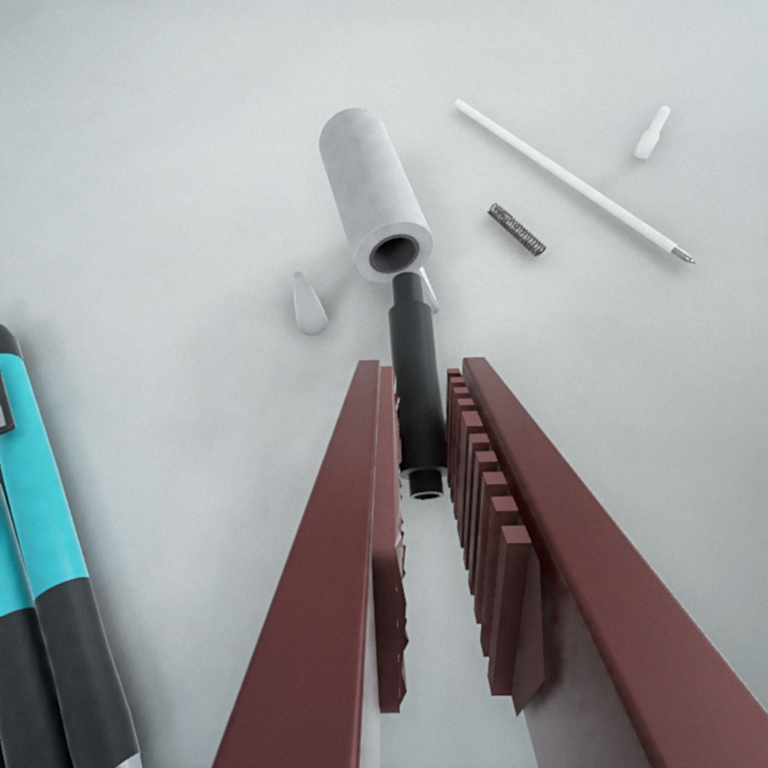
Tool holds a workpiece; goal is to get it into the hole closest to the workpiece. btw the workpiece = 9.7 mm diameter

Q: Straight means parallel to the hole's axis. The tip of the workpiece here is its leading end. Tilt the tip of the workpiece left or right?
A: Left

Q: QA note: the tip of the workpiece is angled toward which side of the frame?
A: Right

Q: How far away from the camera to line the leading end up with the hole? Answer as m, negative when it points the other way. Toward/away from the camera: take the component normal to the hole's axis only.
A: -0.0005
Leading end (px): (406, 282)
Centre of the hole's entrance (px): (394, 254)
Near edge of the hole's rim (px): (388, 239)
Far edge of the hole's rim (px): (399, 268)
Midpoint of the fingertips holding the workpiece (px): (421, 417)
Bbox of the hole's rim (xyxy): [373, 237, 415, 270]
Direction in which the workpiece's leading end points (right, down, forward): [-0.05, -0.89, 0.46]
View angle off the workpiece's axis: 49.5 degrees
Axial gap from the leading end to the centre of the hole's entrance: 0.0084 m
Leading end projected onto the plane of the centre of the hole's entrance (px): (396, 255)
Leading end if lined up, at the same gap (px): (404, 281)
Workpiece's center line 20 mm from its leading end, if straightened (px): (434, 355)
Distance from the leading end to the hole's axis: 0.0006 m
